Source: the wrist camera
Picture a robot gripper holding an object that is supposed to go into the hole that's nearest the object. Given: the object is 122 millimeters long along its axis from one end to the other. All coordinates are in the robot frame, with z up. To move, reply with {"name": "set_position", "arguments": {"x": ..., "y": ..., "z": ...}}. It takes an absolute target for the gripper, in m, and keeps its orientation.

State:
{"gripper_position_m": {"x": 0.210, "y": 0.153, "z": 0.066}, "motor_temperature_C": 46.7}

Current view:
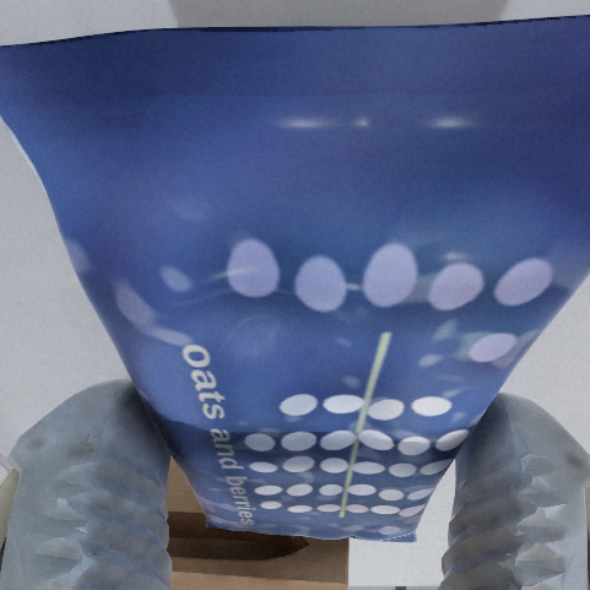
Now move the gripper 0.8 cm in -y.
{"name": "set_position", "arguments": {"x": 0.210, "y": 0.145, "z": 0.066}}
